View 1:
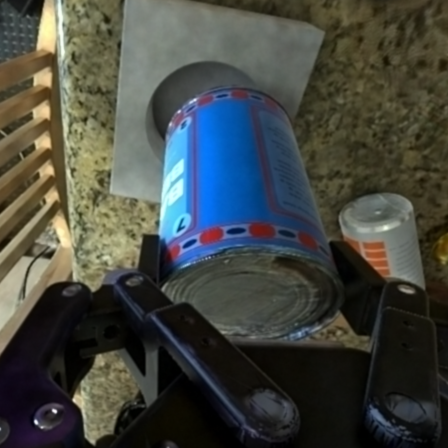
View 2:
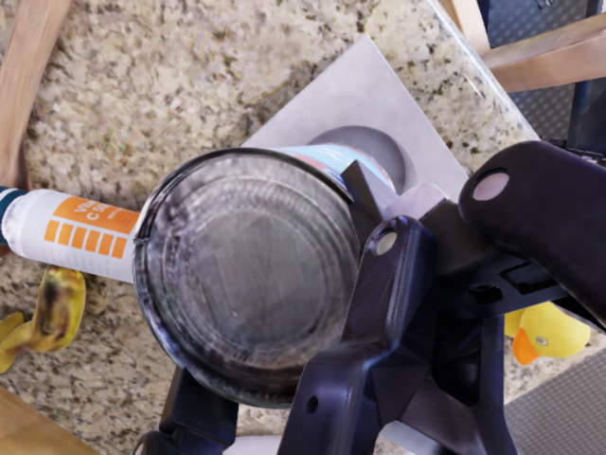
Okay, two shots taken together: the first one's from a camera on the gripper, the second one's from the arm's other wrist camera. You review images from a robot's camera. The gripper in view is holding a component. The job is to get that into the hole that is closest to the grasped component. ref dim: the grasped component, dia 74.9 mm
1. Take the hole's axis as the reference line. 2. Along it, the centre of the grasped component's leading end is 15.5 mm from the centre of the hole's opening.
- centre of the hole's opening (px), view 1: x=205, y=126
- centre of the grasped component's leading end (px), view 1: x=227, y=144
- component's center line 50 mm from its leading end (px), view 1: x=234, y=202
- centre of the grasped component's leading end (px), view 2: x=329, y=212
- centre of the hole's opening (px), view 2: x=351, y=192
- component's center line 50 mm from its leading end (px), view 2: x=306, y=233
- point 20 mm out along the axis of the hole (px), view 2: x=353, y=202
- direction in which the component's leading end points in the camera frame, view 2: [0.26, -0.23, 0.94]
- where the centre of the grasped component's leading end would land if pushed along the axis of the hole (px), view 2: x=329, y=203
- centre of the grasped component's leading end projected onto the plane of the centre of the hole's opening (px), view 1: x=226, y=135
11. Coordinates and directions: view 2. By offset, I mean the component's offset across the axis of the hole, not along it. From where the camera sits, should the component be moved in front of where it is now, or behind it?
in front
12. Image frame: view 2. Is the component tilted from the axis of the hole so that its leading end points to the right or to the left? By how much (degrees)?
right, 11°
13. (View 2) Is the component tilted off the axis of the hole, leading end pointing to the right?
yes
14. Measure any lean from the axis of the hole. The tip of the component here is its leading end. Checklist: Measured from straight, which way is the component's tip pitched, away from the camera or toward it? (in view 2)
The tip is pitched 9° away from the camera.
